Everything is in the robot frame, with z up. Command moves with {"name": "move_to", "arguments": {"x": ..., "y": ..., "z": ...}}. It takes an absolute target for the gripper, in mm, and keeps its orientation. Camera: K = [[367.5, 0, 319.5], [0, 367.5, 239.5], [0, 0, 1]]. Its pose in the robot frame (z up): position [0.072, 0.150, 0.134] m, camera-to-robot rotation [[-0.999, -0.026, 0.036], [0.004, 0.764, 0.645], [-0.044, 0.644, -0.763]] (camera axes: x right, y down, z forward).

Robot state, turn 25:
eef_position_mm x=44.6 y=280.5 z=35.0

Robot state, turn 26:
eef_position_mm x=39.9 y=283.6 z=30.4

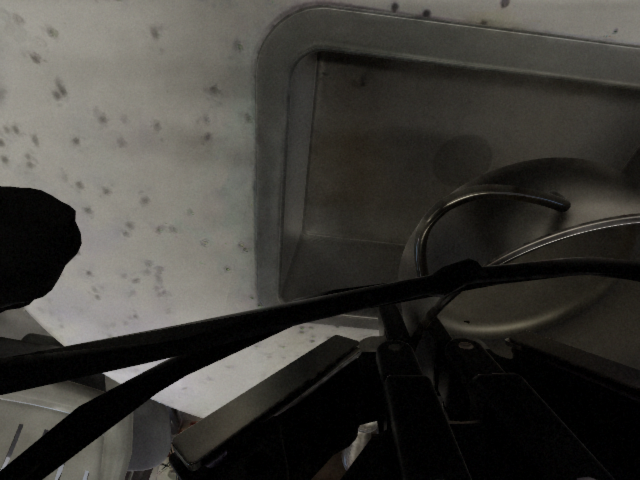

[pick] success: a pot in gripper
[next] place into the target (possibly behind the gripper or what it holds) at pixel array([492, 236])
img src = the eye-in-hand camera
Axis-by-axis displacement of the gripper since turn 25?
x=-4.7 y=3.1 z=-4.6
